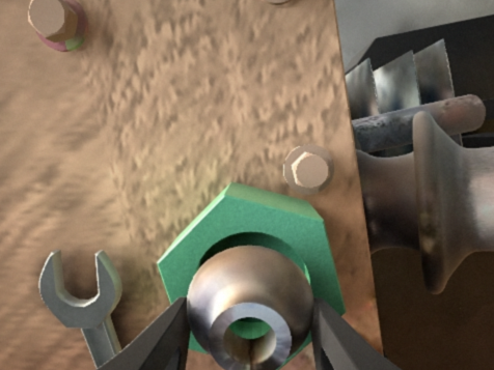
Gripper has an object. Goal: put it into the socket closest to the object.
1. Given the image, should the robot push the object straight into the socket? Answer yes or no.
Yes. It's lined up and straight, so guide it straight in.
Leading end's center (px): (250, 301)
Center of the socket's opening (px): (251, 288)
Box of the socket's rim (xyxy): [193, 232, 310, 340]
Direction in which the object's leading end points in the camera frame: [0.03, -0.17, 0.98]
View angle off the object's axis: 31 deg
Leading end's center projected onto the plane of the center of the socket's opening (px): (250, 286)
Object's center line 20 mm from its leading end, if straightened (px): (248, 339)
